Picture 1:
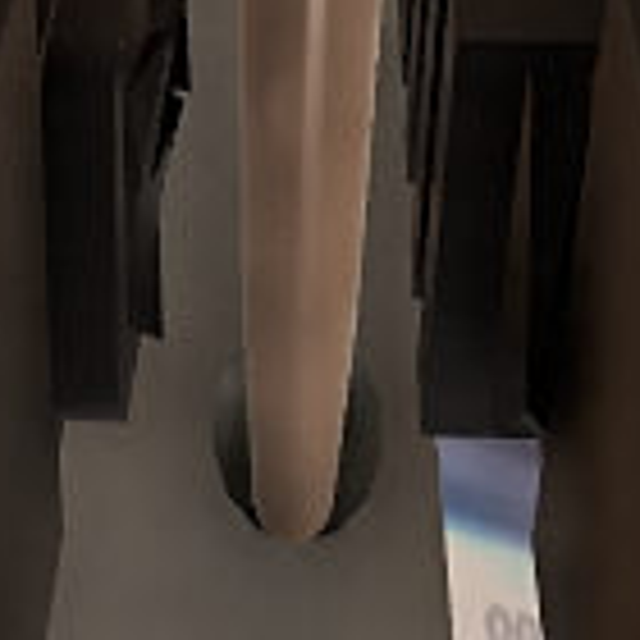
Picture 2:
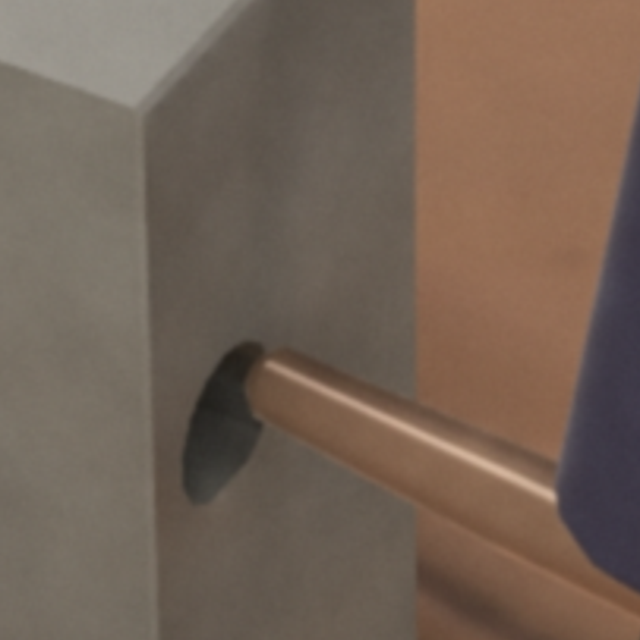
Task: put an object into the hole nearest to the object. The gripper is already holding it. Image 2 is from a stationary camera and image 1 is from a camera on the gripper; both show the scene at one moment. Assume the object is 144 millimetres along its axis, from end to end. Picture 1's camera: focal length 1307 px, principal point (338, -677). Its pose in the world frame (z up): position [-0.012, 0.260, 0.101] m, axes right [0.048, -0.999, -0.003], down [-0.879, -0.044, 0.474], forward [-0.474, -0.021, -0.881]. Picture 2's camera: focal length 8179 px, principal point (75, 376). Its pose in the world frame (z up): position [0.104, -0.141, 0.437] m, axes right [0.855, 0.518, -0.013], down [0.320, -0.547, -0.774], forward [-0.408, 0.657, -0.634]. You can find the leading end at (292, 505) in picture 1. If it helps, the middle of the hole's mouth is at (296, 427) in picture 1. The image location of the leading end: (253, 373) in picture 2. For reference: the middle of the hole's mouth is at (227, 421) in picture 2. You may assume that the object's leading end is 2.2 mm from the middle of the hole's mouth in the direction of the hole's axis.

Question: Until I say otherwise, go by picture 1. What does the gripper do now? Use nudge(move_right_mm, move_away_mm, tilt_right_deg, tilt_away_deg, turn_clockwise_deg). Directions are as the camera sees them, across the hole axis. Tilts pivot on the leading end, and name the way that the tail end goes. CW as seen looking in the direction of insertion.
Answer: nudge(-0.2, 5.4, 1, -8, 0)
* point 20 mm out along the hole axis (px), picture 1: (305, 284)
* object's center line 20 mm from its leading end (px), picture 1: (298, 312)
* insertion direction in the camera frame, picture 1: [-0.05, 0.88, 0.47]
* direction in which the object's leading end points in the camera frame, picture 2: [-0.86, -0.42, 0.30]
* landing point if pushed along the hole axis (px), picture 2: (228, 364)
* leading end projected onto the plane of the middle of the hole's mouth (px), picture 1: (291, 519)
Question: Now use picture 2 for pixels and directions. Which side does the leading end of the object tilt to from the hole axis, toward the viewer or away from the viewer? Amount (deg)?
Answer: 6° toward
